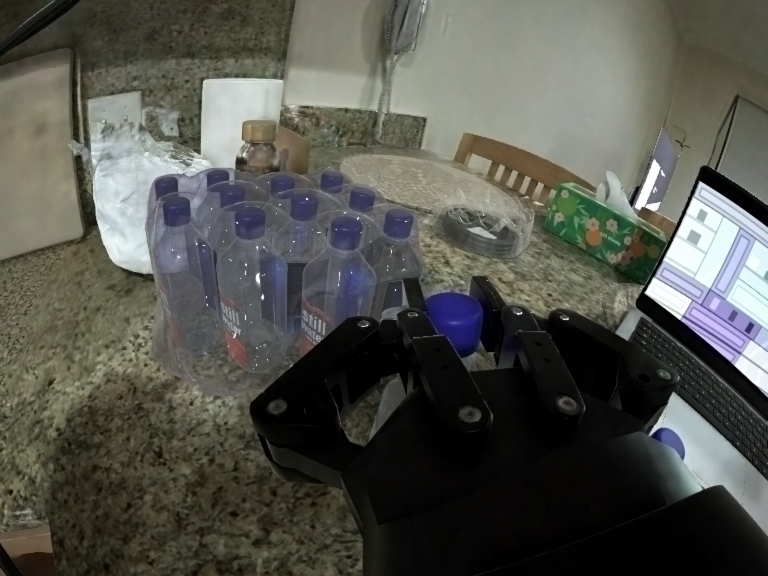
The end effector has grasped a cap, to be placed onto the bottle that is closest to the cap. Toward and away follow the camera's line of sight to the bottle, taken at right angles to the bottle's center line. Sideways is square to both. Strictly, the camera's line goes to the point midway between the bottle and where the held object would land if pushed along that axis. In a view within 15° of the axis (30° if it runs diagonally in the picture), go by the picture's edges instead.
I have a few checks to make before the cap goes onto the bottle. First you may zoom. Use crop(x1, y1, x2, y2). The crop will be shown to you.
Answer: crop(360, 260, 500, 400)
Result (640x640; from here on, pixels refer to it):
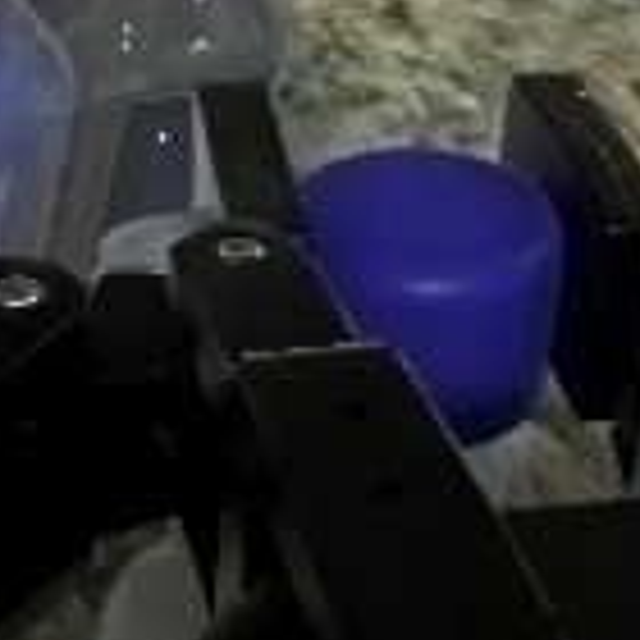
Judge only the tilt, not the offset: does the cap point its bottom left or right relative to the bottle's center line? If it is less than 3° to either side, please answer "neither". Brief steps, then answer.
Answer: Bottom at (409, 370)
20 mm back along its center line: (421, 205)
If it were straight, that would be at (469, 224)
The difference has a component of 52.3 px left
At about 10.05 px/mm, that's 52.3 / 10.05 = 5.2 mm
Its top leans asin(5.2 / 20) = 15° that way, so its bottom points right
Answer: right
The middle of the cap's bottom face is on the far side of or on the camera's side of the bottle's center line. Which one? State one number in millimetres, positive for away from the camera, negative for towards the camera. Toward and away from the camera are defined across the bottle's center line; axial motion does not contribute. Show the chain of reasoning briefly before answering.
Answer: Bottom at (409, 370), bottle at (441, 463)
Gap along the axis ≈ 17.7 mm
Pushed straight on, it lands at (362, 481)
Its miss has a component of 48.0 px towards the camera
Scale that way ≈ 5.94 px/mm
Offset = 48.0 / 5.94 = 8.1 mm
Answer: -8.1
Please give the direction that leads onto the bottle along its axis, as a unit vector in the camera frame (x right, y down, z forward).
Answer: [-0.18, 0.81, 0.56]
